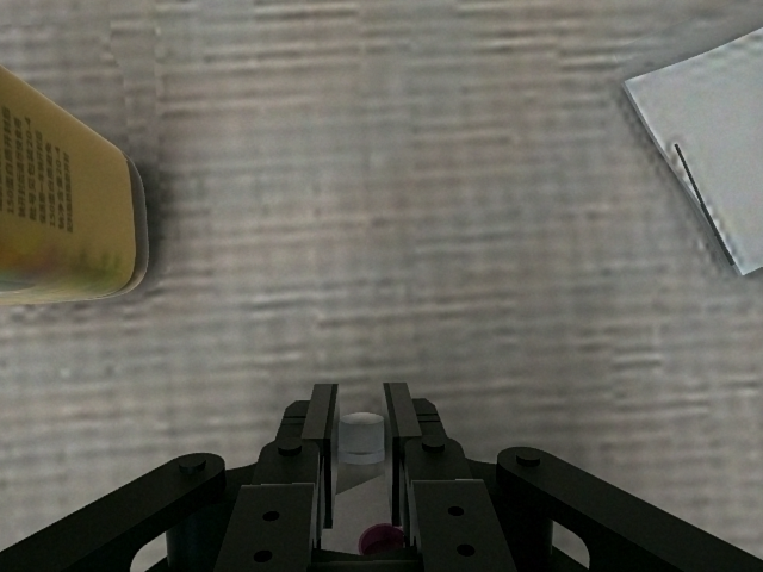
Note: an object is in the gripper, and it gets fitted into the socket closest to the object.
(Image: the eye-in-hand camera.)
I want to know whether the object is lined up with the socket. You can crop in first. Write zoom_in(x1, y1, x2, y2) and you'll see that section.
zoom_in(250, 310, 510, 570)
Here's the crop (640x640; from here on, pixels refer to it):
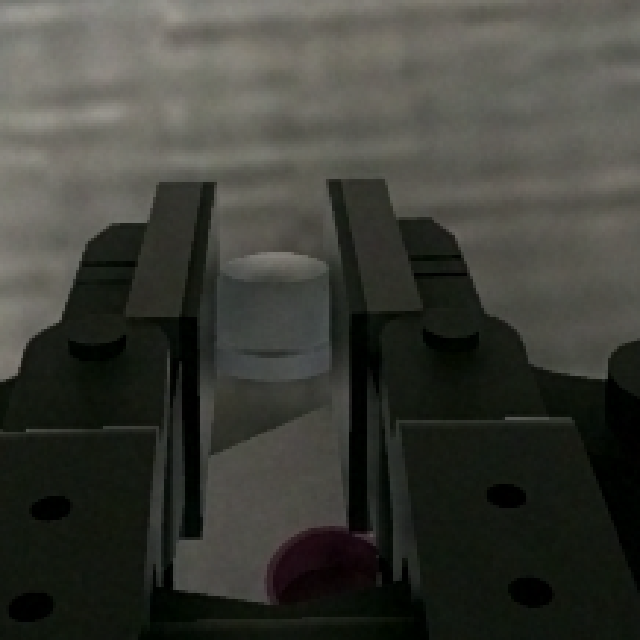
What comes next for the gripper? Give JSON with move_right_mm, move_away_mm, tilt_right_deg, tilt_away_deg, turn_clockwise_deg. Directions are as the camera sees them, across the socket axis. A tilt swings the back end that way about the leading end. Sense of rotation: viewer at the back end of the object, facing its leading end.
{"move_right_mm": 6.6, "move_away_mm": 2.3, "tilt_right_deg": 0, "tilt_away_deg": -23, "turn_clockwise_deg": 0}
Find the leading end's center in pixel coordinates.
(274, 359)
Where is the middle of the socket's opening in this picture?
(332, 579)
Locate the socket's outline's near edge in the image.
(334, 633)
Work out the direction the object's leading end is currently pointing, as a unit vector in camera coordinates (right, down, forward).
[0.00, 1.00, 0.04]
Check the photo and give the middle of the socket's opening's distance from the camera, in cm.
19.0 cm
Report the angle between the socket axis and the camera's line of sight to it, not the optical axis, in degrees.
39
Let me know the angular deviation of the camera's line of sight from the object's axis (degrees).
71
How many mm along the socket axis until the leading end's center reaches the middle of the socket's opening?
38.6 mm
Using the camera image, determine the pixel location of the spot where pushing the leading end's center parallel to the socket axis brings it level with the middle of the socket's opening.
(280, 596)
